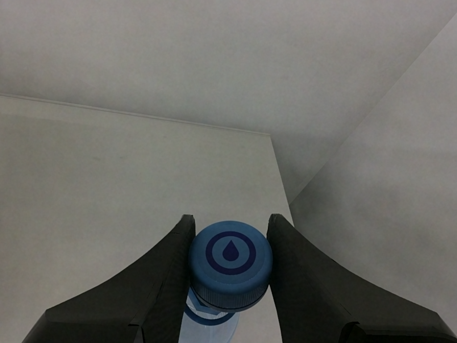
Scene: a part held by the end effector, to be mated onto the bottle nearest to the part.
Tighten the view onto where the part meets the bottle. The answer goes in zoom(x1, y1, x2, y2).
zoom(130, 173, 300, 343)
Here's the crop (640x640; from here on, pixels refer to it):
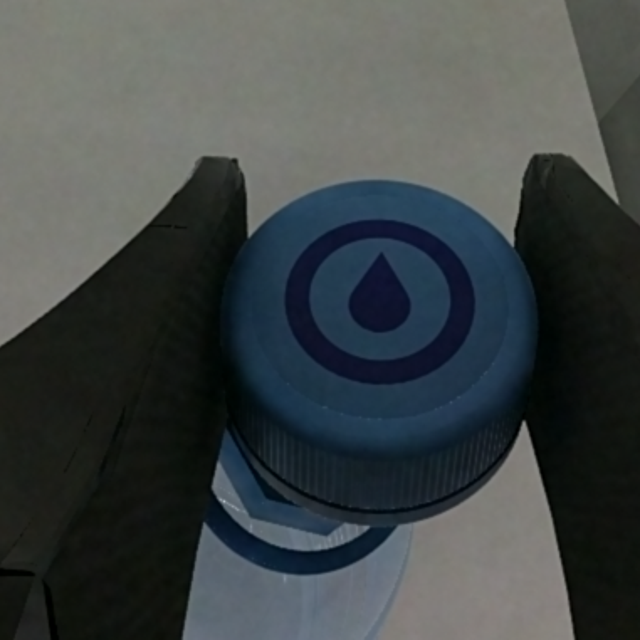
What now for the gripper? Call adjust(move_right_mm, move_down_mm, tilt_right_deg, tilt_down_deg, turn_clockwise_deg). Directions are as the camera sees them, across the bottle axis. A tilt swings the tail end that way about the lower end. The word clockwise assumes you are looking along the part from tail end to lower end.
adjust(0.2, -3.3, 14, 11, 0)
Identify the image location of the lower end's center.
[376, 370]
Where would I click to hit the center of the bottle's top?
[325, 404]
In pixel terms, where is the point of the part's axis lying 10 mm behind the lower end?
[378, 315]
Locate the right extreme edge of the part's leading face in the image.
[525, 364]
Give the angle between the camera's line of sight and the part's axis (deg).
30°
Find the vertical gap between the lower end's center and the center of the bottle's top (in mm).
23 mm
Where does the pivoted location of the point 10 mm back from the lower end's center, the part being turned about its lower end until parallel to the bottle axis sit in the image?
[405, 336]
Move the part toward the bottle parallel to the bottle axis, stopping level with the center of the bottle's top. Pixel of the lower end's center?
[322, 432]
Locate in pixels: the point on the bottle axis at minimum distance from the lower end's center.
[378, 339]
